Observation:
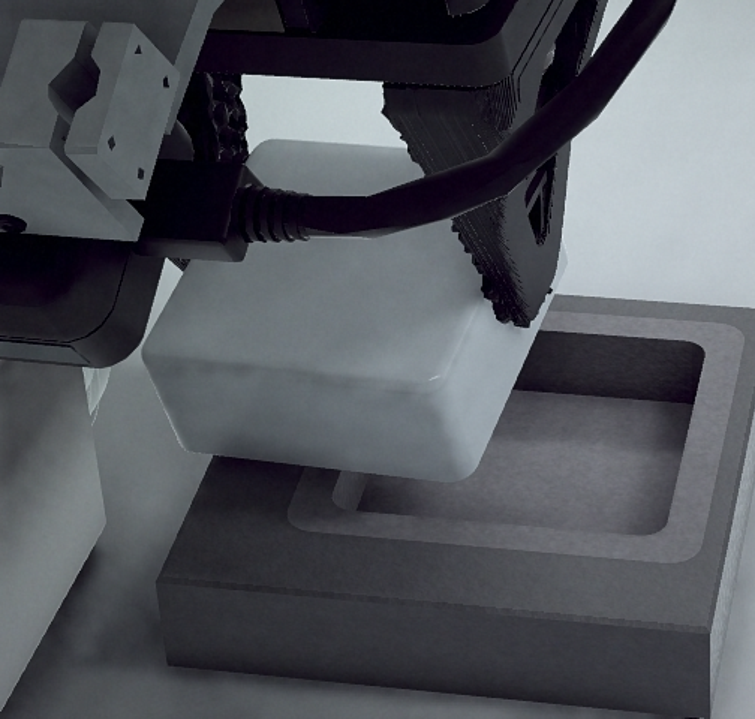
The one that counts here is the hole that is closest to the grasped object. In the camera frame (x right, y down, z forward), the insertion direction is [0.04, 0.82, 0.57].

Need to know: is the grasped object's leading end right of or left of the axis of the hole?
left

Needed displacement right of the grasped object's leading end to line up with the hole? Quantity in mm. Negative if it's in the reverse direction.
+26.4

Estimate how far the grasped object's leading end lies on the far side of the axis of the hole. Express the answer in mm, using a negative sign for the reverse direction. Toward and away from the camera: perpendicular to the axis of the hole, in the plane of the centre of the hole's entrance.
+12.5

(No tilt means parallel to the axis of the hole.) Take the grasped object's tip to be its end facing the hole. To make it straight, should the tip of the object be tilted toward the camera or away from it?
The tip should be tilted 10° toward the camera.

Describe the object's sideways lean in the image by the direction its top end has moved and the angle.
Left, 11°

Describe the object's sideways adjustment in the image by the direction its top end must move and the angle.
Right, 11°

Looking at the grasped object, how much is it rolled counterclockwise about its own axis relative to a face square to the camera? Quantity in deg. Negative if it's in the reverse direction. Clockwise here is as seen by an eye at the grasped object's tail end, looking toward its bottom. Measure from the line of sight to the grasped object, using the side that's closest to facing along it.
-35

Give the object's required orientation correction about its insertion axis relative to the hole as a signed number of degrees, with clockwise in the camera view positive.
-10°

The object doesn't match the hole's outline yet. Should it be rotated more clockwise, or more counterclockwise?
It should be rotated more counterclockwise.
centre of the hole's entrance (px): (524, 422)
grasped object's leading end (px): (376, 348)
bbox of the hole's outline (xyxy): [326, 319, 708, 537]
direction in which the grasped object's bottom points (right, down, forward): [0.23, 0.69, 0.69]
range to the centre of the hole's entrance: 51.1 cm
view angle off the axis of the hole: 54°
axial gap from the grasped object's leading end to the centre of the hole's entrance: 9.9 mm
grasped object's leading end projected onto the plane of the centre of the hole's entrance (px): (379, 392)
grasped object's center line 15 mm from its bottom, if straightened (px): (370, 280)
